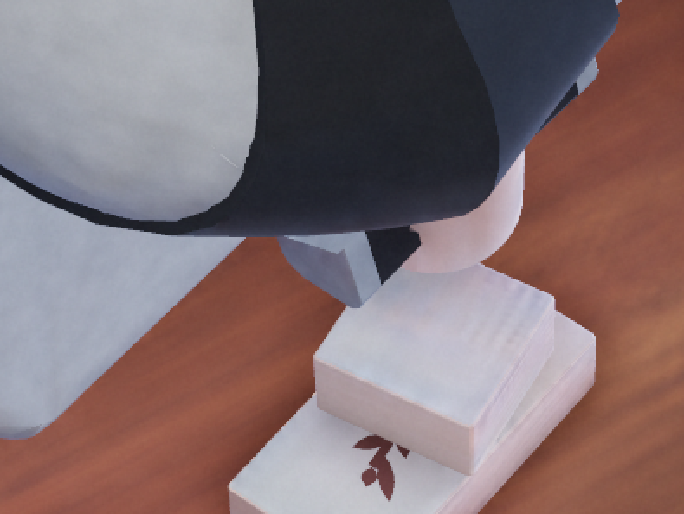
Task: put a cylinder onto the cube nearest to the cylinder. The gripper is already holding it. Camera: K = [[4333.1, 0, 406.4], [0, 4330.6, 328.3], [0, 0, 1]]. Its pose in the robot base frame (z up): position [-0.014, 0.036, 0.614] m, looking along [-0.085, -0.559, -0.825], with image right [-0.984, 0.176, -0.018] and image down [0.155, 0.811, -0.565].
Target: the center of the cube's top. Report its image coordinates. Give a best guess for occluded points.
(434, 326)
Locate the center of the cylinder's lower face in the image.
(433, 195)
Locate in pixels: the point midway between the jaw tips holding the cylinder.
(447, 180)
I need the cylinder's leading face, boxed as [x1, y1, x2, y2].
[345, 118, 522, 274]
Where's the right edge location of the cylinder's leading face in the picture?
(522, 194)
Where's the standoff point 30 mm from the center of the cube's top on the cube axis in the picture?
(432, 218)
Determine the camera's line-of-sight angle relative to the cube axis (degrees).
34
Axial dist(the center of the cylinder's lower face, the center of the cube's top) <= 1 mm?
no
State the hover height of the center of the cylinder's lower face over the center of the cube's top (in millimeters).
14.4
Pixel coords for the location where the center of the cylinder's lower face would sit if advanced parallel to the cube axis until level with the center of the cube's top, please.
(435, 247)
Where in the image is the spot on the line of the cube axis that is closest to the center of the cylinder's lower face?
(433, 275)
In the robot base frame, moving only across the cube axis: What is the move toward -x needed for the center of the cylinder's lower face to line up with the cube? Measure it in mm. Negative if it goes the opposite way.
-2.9
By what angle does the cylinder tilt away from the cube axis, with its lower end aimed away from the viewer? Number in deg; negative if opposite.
7
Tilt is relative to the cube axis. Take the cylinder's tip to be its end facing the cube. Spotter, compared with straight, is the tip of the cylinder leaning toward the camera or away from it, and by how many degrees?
Away from the camera, 7°
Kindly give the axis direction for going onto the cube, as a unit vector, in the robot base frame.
[0.00, 0.00, -1.00]
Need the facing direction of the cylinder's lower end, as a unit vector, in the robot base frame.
[-0.02, -0.13, -0.99]
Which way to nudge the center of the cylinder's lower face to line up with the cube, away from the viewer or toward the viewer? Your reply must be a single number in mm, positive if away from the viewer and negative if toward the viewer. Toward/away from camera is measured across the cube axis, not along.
-15.8
